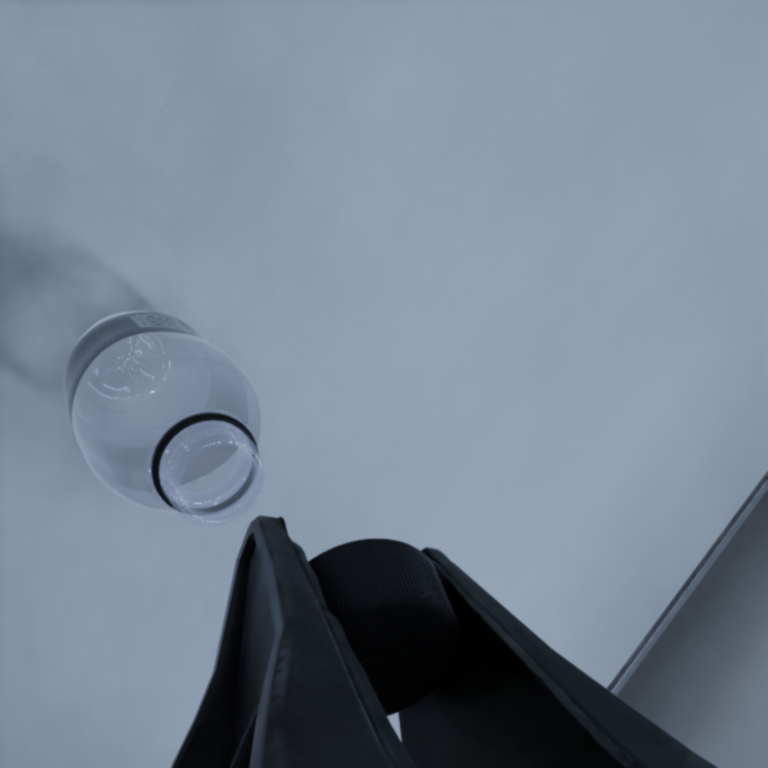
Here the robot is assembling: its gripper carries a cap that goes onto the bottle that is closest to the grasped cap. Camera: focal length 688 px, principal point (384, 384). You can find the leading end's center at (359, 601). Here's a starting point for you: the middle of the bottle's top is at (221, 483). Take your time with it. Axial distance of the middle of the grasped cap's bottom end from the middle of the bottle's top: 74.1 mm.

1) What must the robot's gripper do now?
Tilt the cap's tail end 13 deg right and 13 deg up in the image, pivoting on its leading end. Shift the cap 4.1 mm left and 4.9 mm down in the image. Then slide it straight on.
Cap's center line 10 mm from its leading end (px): (372, 646)
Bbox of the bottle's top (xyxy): [175, 439, 264, 526]
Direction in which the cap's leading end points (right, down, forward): [-0.26, -0.48, 0.84]
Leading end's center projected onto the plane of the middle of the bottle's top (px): (235, 463)
